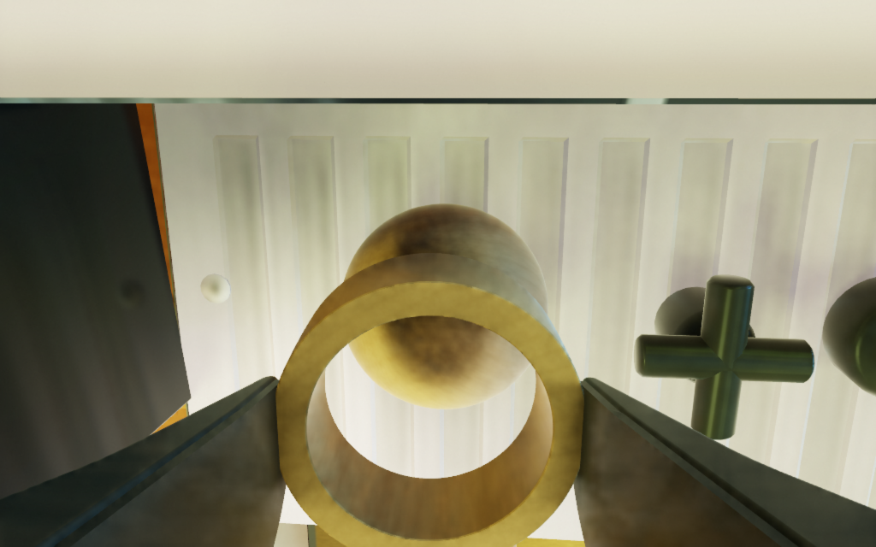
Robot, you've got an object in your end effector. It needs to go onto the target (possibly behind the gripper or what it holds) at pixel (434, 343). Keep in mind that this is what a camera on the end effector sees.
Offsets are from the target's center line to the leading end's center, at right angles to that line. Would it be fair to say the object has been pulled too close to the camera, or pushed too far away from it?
pushed

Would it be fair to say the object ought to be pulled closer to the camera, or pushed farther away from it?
pulled
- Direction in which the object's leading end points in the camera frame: [-0.01, -0.25, 0.97]
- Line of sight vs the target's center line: 22.4°
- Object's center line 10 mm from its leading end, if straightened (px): (423,415)
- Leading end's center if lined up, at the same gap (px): (425,378)
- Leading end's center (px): (430,384)
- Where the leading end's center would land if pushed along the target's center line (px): (438,348)

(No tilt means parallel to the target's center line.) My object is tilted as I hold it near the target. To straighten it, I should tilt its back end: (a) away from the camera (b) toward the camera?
a

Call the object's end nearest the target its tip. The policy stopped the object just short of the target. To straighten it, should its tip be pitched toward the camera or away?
Its tip should be pitched toward the camera.

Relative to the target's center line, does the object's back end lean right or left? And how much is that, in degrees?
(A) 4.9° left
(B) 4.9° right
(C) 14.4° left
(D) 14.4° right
B

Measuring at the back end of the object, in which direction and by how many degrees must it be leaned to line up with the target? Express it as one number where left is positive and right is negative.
+4.9°
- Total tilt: 5.5°
